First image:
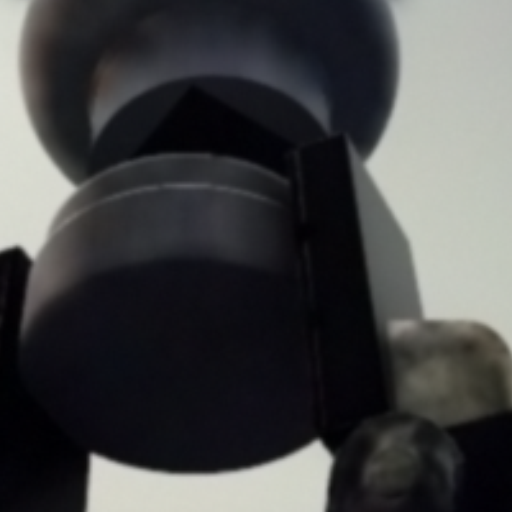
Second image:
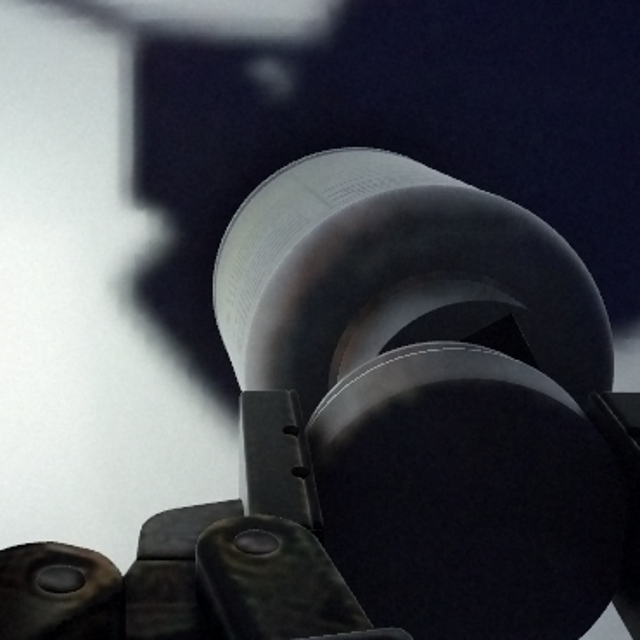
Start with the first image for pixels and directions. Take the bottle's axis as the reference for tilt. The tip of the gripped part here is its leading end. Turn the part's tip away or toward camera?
away
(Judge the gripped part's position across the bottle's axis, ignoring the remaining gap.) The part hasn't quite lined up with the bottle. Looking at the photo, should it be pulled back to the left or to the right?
It should be pulled back to the right.
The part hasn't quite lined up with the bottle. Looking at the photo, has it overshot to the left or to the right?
It has overshot to the left.
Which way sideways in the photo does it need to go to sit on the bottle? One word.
right
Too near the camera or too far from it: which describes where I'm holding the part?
Too far from it.
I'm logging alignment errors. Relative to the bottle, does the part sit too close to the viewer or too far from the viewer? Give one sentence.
It sits too far from the viewer.
